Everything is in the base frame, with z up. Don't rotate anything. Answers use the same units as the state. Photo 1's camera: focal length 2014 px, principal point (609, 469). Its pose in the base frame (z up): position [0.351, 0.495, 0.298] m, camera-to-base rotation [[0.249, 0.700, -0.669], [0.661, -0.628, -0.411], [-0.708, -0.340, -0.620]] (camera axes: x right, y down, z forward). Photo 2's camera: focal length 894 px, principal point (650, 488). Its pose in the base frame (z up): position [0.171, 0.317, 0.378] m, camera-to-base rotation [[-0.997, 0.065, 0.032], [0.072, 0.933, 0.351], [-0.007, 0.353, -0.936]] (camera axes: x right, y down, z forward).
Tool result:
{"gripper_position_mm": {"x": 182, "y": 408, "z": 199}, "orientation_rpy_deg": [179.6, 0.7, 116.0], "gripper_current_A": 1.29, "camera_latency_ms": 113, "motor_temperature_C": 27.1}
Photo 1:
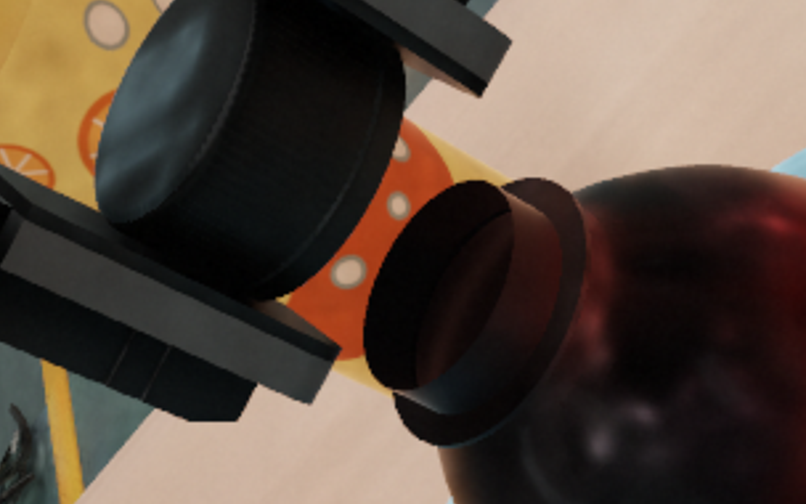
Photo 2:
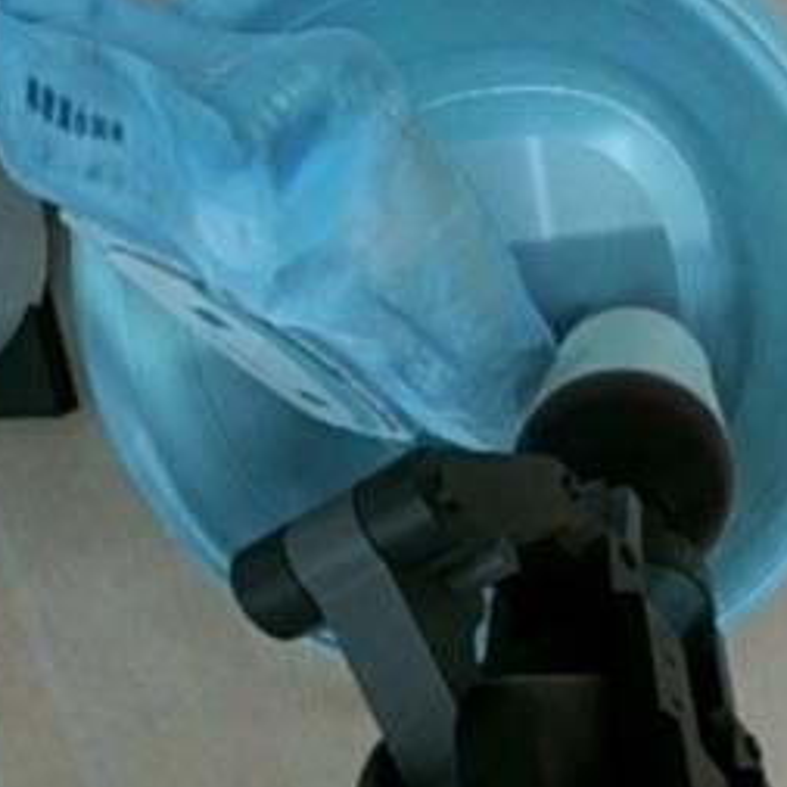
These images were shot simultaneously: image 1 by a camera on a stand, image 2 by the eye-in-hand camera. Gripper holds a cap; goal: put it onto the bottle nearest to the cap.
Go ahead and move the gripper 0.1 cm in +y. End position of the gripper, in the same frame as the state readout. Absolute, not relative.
{"x": 182, "y": 409, "z": 199}

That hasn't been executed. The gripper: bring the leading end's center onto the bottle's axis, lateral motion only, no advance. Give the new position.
{"x": 188, "y": 406, "z": 199}
